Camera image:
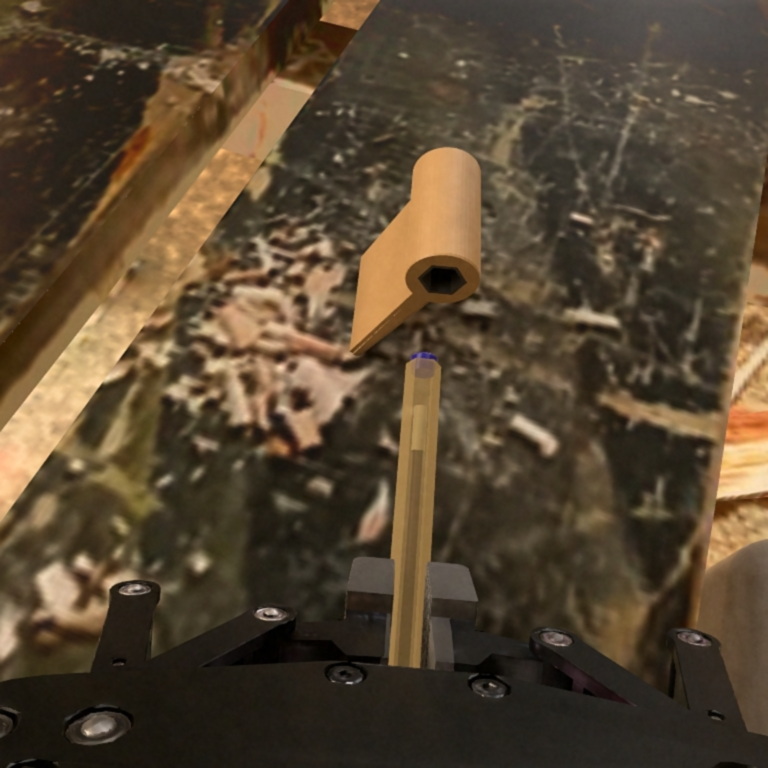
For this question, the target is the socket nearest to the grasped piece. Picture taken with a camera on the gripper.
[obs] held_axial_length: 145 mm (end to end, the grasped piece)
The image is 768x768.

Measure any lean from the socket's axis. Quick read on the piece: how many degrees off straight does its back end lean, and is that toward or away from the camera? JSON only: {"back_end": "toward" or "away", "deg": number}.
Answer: {"back_end": "away", "deg": 7}

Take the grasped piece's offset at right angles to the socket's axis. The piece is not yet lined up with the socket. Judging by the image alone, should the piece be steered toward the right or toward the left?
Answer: Toward the right

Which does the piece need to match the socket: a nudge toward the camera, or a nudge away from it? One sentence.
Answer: It needs a nudge toward the camera.

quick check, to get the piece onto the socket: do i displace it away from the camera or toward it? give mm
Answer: toward the camera, 4.3 mm
